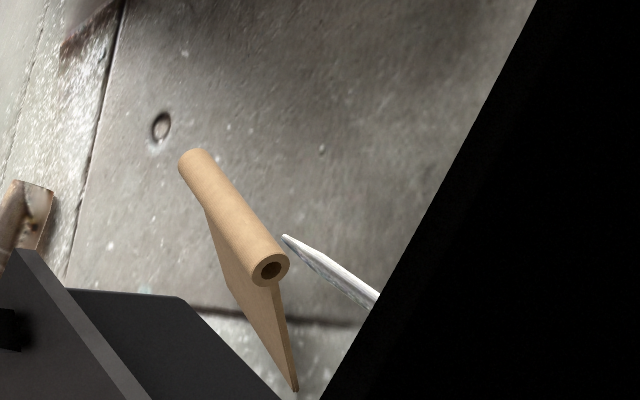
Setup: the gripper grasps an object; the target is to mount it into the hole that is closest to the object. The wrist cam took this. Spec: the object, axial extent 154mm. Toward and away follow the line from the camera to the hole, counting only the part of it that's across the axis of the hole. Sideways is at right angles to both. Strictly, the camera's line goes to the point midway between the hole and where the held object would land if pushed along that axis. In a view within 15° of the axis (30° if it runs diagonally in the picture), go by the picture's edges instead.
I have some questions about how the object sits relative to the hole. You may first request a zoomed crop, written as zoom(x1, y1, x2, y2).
zoom(190, 150, 350, 310)
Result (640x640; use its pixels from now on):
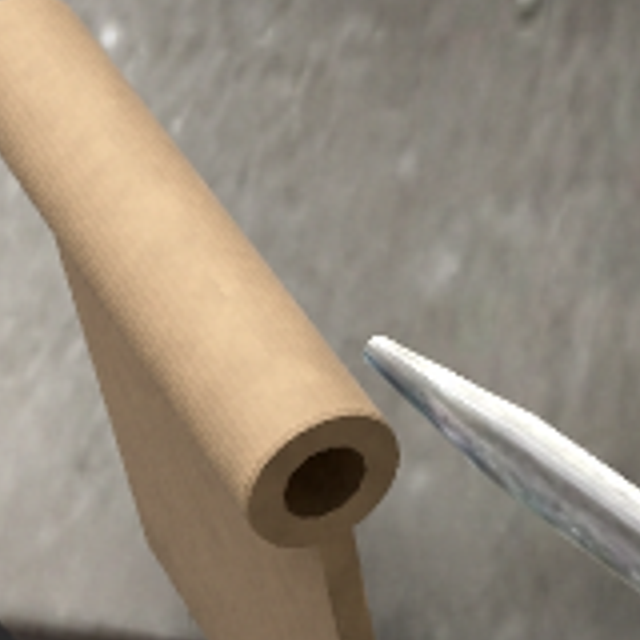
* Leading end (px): (374, 348)
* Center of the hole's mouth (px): (325, 482)
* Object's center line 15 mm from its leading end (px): (530, 460)
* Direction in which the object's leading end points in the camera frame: [-0.69, -0.44, 0.58]
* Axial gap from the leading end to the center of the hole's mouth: 1.5 mm

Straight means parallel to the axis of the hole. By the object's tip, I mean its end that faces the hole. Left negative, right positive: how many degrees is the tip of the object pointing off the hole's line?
-13°

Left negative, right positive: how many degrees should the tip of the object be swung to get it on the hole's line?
13°

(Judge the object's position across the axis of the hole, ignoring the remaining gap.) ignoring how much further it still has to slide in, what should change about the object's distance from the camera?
make it farther

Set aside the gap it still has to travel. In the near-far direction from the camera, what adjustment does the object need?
Move it farther from the camera.
